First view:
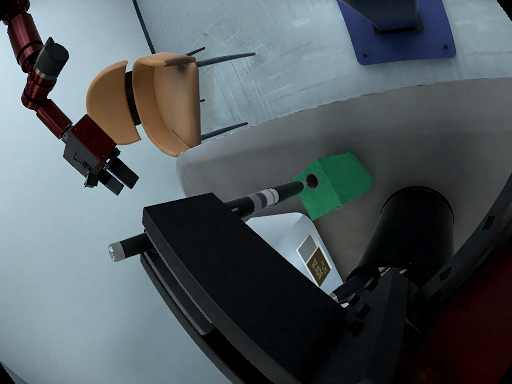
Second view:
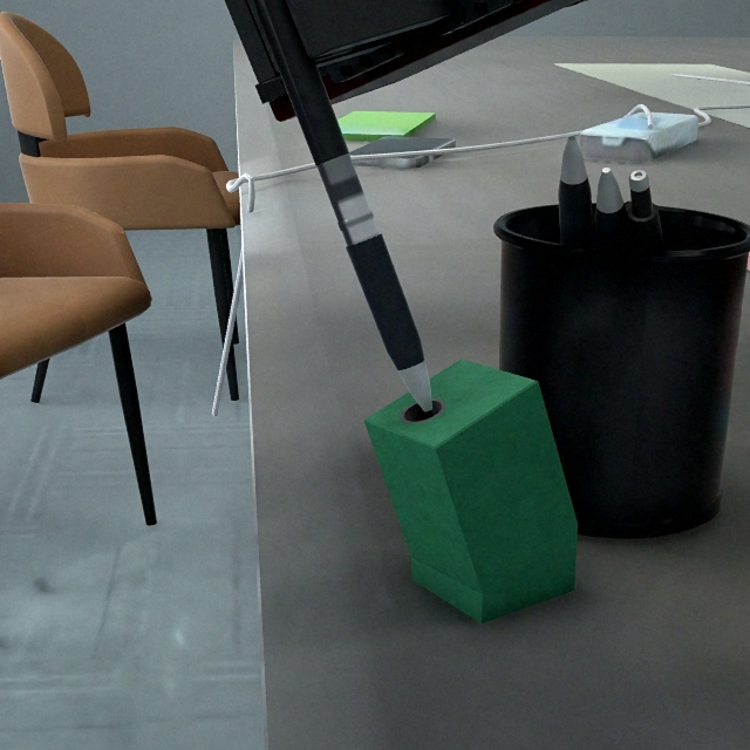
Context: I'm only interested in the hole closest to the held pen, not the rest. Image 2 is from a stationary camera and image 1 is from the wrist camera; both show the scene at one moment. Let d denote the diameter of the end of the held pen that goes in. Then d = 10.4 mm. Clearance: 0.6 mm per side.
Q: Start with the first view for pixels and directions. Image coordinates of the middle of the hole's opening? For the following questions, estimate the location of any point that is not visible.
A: (311, 181)

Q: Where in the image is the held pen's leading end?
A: (306, 183)

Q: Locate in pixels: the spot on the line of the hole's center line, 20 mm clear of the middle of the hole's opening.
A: (295, 186)

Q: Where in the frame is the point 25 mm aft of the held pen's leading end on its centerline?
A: (292, 188)

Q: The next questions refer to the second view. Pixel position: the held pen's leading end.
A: (428, 410)

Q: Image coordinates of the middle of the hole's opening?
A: (422, 410)

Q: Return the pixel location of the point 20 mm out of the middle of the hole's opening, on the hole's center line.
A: (403, 351)

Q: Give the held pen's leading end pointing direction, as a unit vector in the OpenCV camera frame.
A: [0.36, 0.92, 0.13]

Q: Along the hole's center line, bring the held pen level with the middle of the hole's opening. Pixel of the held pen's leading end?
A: (430, 416)

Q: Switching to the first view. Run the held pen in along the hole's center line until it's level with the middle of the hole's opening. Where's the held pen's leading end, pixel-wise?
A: (307, 183)

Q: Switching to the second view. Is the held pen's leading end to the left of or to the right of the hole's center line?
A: Right

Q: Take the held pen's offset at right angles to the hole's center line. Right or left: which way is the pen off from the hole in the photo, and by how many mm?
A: Right, 1.6 mm

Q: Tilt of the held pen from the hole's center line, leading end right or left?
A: Right

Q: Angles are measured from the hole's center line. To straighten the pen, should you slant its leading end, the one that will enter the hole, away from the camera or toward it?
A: away

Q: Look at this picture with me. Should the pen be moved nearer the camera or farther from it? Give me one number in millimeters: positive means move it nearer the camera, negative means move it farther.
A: -4.6 mm

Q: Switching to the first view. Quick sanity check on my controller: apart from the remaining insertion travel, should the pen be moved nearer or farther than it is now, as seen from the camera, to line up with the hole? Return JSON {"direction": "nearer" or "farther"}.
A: {"direction": "nearer"}

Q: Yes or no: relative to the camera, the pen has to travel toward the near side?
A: Yes

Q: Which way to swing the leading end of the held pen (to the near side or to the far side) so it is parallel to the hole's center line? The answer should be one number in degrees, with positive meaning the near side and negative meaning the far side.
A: +17

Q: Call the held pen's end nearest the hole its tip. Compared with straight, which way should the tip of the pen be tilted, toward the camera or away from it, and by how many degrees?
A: Toward the camera, 17°
